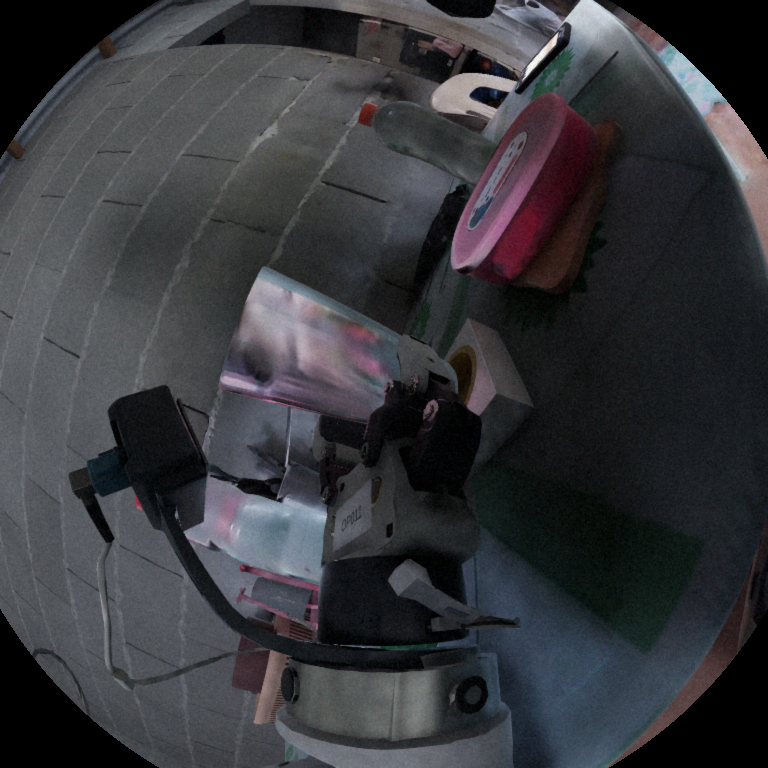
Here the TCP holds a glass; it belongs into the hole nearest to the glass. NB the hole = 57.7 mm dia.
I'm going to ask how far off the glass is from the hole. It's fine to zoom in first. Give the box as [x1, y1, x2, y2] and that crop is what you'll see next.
[200, 250, 520, 570]
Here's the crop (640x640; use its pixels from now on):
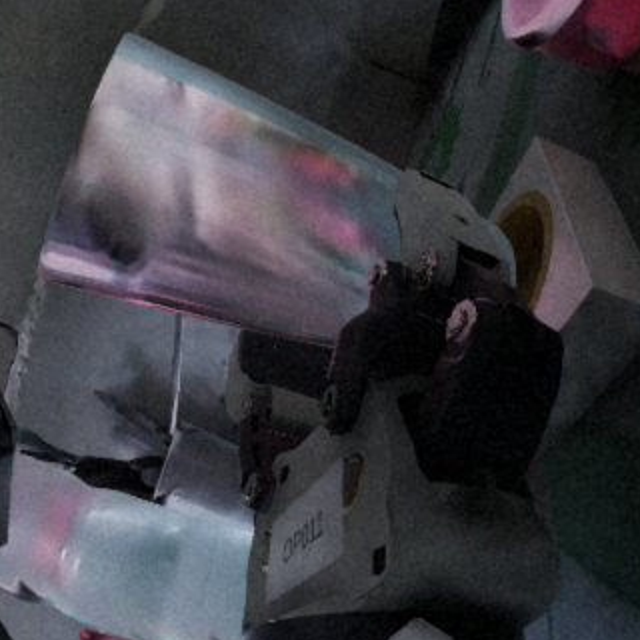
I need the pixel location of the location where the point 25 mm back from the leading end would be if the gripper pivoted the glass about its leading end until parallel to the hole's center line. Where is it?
(399, 272)
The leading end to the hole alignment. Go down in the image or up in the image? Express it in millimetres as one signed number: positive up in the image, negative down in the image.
9
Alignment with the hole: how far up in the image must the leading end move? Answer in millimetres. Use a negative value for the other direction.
9
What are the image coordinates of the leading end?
(465, 295)
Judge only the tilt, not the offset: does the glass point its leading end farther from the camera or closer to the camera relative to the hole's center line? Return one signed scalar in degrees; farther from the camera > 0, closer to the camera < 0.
17
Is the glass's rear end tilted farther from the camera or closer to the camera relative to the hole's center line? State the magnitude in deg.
17 deg closer
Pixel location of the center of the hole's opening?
(501, 280)
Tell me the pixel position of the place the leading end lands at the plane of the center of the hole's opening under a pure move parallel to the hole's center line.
(496, 306)
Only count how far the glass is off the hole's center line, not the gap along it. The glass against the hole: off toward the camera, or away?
toward the camera
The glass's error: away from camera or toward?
Toward the camera.
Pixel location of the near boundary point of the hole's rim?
(534, 290)
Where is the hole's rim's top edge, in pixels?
(527, 204)
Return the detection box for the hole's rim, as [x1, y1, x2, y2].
[464, 204, 543, 358]
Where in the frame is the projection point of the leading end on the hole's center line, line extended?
(471, 269)
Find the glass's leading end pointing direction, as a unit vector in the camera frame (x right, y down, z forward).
[0.84, 0.30, 0.46]
